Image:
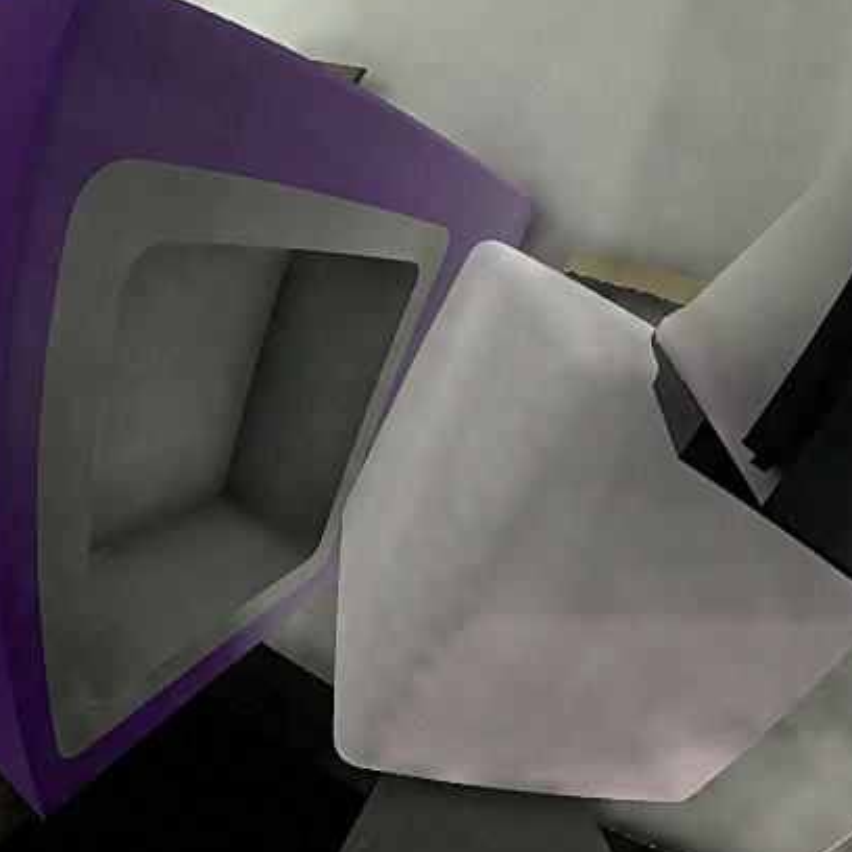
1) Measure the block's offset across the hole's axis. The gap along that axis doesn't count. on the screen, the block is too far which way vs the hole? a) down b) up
b
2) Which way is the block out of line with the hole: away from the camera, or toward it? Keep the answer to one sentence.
It is out of line away from the camera.
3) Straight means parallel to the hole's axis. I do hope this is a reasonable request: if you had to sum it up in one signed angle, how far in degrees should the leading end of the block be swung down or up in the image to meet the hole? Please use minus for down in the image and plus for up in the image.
+11°
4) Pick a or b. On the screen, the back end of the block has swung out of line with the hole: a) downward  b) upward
b
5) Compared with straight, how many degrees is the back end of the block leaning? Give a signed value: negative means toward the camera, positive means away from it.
+29°
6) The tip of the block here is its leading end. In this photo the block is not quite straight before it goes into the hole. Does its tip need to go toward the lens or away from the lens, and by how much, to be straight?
Away from the lens, 29°
